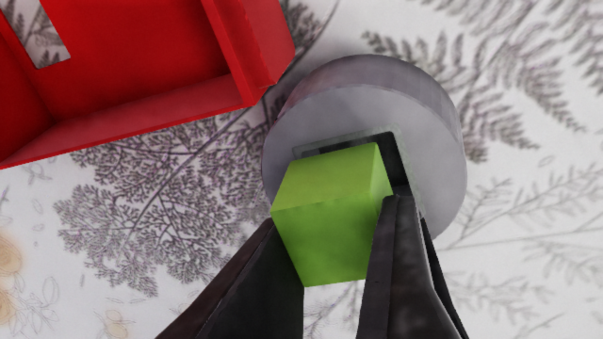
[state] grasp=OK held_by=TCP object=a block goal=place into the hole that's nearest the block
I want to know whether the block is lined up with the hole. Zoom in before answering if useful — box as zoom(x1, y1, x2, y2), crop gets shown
zoom(260, 40, 520, 300)
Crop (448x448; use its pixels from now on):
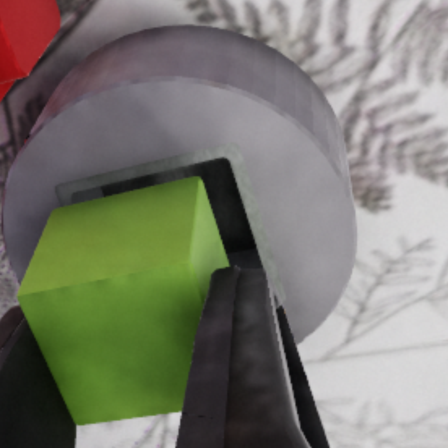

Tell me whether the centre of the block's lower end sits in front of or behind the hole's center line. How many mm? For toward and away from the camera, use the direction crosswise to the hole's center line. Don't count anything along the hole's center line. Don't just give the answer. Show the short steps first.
Leading end at (147, 255), hole at (170, 244)
Gap along the axis ≈ 0.6 mm
Pushed straight in, it lands at (148, 253)
Its miss has a component of 13.6 px away from the viewer
Scale that way ≈ 5.08 px/mm
Offset = 13.6 / 5.08 = 2.7 mm
Final answer: behind, 2.7 mm

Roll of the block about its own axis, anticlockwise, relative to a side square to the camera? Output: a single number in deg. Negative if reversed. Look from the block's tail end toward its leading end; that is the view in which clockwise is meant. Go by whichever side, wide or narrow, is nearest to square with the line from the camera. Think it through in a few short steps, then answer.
Across its leading end, its midline runs from (77, 269) to (222, 240)
Square to the camera, that would run from (73, 239) to (223, 271)
So it's rolled about 27° anticlockwise
Final answer: 27

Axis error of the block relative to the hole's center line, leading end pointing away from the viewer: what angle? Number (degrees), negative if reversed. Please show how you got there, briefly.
If it were straight, the block would be seen about 34° from end-on
It's seen about 33° from end-on
Its tail end leans 34 - 33 = 1° toward the viewer, so its leading end points away from the viewer
Final answer: 1
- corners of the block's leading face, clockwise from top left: (50, 207), (200, 172), (242, 302), (101, 327)
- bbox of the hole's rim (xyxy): [68, 155, 271, 320]
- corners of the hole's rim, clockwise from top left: (68, 193), (227, 155), (271, 294), (121, 320)
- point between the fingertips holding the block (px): (118, 282)
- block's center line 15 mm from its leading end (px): (136, 309)
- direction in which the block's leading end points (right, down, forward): [0.19, -0.51, 0.84]
